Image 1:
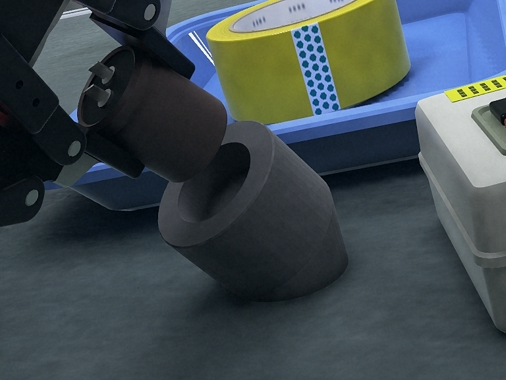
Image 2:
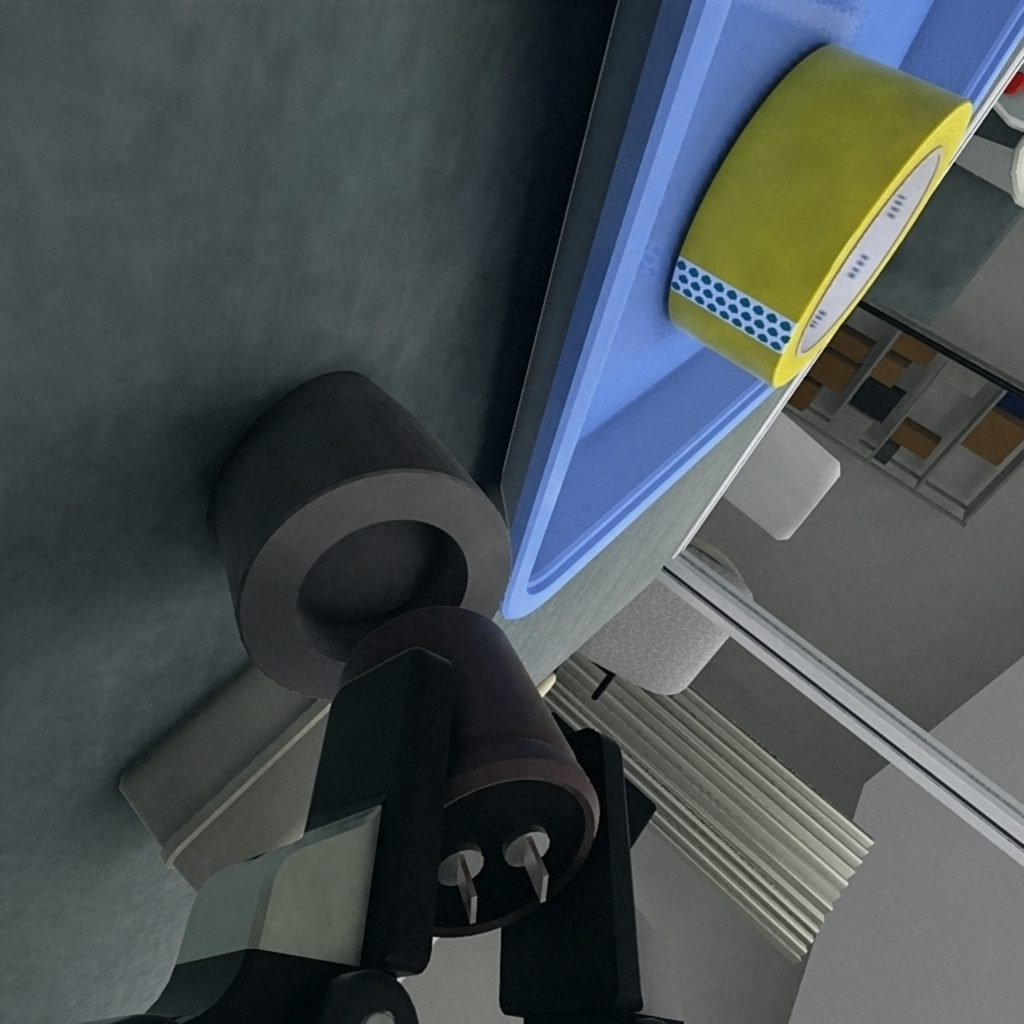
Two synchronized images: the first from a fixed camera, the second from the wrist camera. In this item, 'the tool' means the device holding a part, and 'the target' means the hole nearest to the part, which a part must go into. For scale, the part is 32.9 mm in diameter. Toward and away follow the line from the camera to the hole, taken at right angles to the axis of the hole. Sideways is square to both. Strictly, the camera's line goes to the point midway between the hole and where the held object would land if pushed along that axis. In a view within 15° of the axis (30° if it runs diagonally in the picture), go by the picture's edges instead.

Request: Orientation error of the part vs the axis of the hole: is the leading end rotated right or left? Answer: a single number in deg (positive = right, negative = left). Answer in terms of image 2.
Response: 4
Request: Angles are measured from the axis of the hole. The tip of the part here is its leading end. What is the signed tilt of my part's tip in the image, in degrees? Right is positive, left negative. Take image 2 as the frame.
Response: 4°
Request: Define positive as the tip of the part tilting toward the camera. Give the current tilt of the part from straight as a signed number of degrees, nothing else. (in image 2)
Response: -7
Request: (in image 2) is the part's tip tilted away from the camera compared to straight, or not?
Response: yes
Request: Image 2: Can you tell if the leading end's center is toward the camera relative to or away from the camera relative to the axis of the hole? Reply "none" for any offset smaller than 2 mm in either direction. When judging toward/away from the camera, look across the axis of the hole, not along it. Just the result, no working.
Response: Away
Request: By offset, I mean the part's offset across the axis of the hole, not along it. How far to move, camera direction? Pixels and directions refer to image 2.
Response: 7 mm toward the camera.
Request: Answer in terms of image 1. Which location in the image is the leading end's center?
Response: (195, 141)
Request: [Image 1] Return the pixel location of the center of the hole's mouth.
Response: (213, 181)
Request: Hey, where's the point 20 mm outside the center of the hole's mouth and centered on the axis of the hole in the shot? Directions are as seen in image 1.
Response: (175, 149)
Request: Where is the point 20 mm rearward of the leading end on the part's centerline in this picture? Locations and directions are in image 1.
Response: (151, 114)
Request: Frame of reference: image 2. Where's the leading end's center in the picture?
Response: (427, 679)
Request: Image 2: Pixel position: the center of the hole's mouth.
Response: (386, 595)
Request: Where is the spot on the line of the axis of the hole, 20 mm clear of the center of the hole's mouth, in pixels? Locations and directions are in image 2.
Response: (420, 663)
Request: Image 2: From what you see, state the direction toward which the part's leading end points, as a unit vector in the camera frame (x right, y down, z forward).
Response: [-0.34, -0.43, 0.84]
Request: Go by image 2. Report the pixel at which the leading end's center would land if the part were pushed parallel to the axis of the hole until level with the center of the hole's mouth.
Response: (398, 620)
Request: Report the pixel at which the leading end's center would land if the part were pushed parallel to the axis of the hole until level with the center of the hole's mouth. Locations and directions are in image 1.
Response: (228, 169)
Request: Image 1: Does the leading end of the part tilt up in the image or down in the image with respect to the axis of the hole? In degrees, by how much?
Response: 8° up
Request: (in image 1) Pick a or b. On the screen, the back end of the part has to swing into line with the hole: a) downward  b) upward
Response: b
